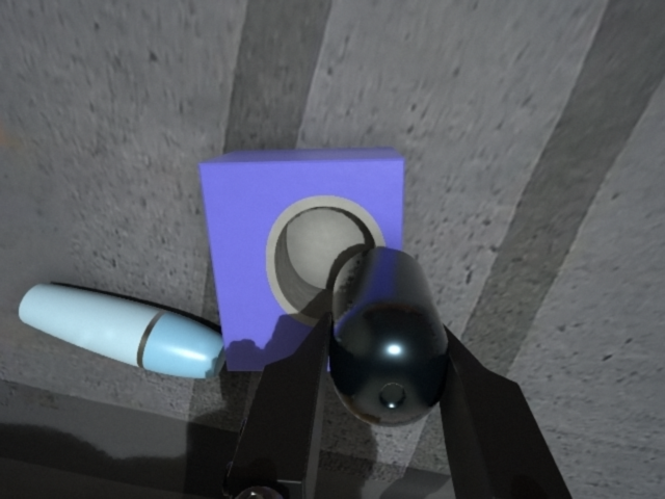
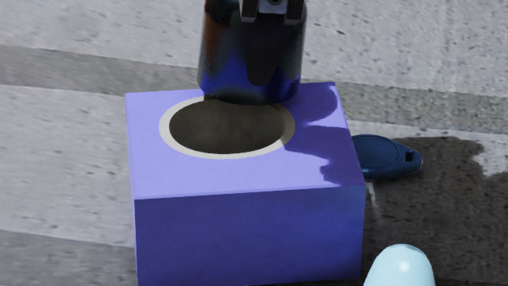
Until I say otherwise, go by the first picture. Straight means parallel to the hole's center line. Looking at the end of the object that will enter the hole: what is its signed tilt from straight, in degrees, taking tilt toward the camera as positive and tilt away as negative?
4.5°
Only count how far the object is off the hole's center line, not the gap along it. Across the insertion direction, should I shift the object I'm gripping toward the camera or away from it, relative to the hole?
I should shift it toward the camera.
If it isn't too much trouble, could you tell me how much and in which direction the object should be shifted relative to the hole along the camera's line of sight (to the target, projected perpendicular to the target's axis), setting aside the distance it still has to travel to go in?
9.4 mm toward the camera
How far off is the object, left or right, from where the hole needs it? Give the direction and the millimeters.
18.0 mm right
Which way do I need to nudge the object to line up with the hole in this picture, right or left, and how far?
Left, 18.0 mm
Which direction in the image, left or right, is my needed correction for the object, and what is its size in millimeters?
Left, 18.0 mm
